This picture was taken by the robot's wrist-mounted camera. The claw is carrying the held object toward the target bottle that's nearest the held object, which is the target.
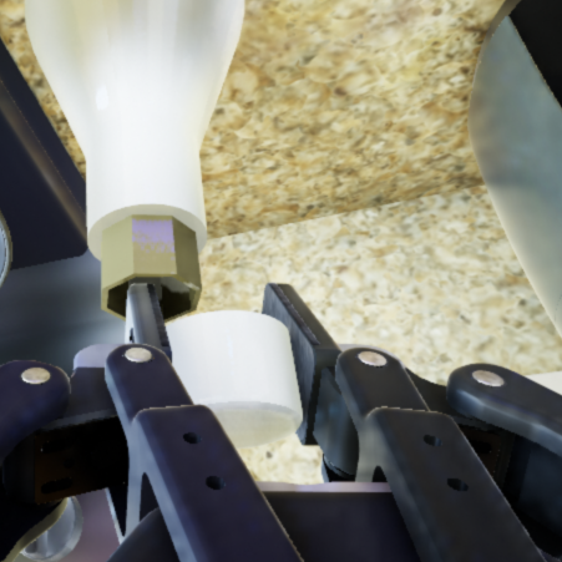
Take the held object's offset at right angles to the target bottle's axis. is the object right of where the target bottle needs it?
yes
